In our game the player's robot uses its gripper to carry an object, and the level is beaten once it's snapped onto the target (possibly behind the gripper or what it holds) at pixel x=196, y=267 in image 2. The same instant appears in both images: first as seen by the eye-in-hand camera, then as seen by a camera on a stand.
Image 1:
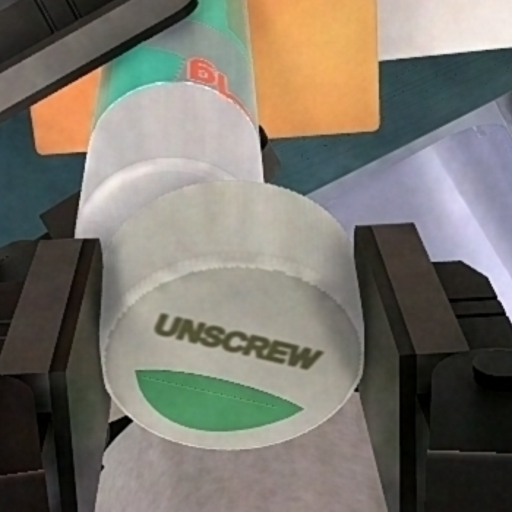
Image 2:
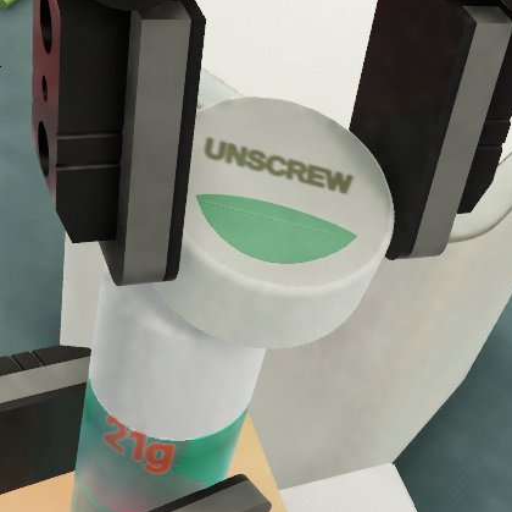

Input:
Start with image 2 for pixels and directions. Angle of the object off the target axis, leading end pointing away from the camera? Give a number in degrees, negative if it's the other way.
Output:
9
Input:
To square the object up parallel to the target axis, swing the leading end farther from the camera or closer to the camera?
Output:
closer
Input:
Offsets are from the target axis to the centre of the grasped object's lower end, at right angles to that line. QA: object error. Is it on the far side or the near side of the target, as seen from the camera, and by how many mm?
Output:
Far side, 1.3 mm
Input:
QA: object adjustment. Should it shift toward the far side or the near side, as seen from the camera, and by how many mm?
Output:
Near side, 1.3 mm
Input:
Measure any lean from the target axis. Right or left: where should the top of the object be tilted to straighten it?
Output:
left
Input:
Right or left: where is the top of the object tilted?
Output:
right
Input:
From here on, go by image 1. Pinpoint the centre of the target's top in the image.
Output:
[171, 249]
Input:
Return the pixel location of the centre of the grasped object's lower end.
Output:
[229, 280]
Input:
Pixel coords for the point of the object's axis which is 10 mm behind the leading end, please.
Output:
[232, 338]
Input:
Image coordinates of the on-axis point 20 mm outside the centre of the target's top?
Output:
[168, 341]
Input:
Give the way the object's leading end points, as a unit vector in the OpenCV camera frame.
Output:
[-0.04, -0.60, 0.80]
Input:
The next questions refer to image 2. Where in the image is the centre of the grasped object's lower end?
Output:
[256, 247]
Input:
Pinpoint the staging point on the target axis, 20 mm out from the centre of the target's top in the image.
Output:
[219, 160]
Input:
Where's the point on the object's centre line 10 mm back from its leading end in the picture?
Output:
[273, 205]
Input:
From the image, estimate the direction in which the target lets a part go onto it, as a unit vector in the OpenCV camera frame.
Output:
[-0.30, 0.64, 0.70]
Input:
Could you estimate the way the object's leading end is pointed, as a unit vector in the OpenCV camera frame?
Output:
[-0.37, 0.50, 0.78]
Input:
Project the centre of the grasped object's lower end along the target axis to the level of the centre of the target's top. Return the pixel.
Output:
[249, 272]
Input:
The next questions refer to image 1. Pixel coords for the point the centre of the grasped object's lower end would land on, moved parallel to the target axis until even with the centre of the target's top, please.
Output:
[229, 259]
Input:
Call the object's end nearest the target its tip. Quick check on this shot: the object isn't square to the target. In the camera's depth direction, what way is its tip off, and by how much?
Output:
Toward the camera, 10°
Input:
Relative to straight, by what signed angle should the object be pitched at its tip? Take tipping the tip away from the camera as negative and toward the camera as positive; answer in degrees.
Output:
-10°
